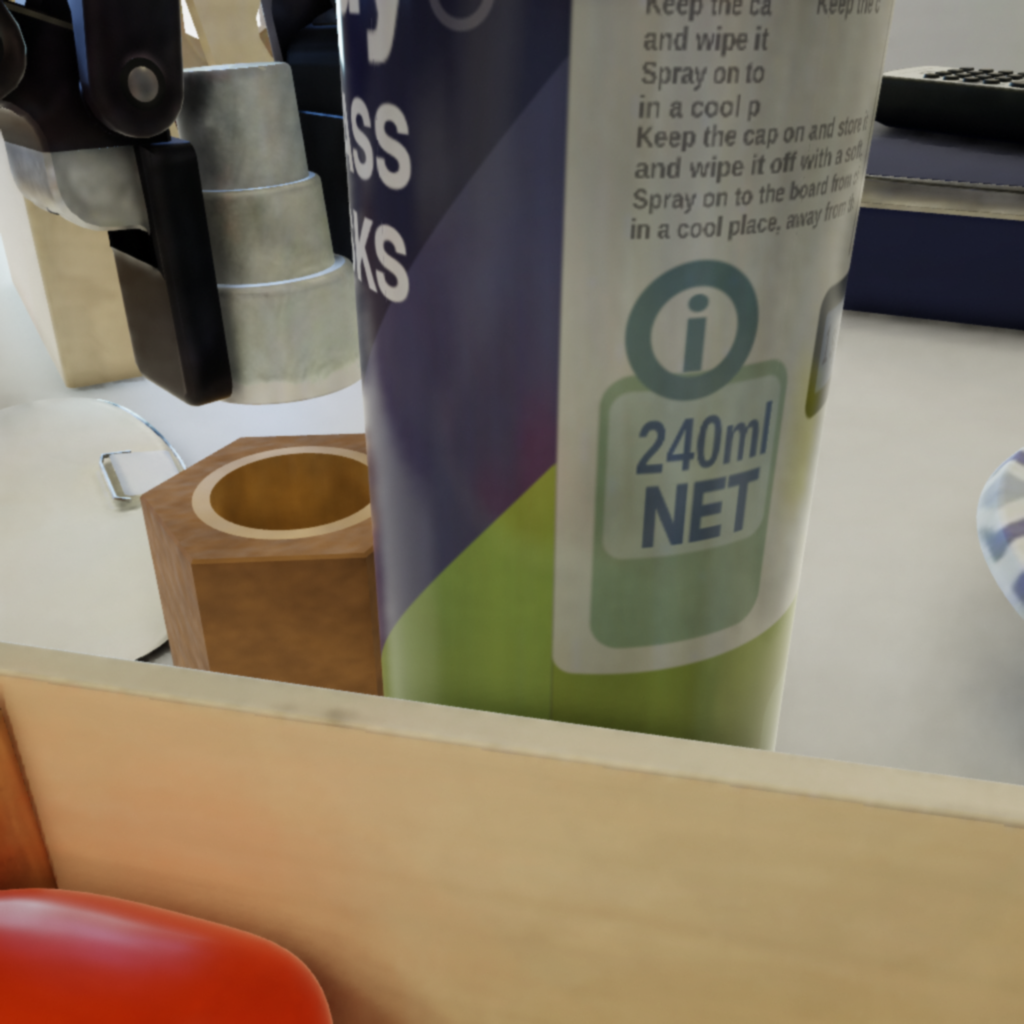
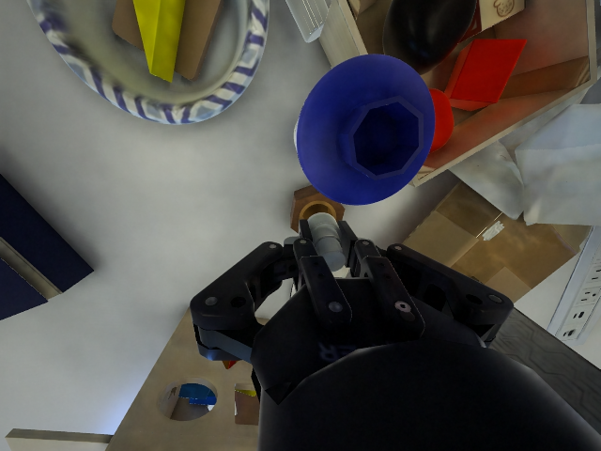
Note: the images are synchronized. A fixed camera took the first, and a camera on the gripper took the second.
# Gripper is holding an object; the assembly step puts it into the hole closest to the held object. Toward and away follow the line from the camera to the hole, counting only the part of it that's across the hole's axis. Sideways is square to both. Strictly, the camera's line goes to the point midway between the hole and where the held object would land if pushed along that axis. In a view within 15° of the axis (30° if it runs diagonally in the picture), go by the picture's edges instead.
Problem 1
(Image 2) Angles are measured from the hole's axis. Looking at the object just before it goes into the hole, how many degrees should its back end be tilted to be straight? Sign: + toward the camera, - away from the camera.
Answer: +3.6°
